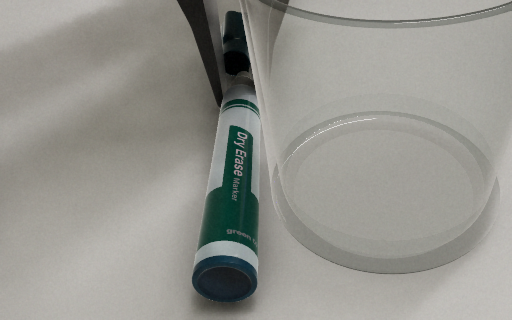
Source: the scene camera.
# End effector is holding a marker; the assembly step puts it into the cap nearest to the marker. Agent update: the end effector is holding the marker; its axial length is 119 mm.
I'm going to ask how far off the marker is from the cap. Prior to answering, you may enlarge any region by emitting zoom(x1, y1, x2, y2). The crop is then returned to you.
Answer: zoom(180, 20, 280, 120)
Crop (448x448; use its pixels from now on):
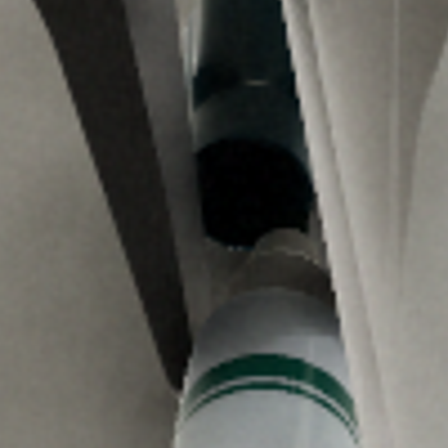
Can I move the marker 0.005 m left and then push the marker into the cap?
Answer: Not yet. Swing the marker's tail end 3° away from the camera, pivoting on its leading end. Then make that move, and push it straight in.
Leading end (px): [290, 222]
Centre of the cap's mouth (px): [246, 195]
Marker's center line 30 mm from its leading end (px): [274, 389]
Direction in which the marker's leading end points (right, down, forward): [0.03, -0.65, 0.76]
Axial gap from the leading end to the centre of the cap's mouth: 0.002 m
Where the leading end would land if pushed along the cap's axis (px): [290, 210]
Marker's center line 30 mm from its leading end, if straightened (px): [276, 400]
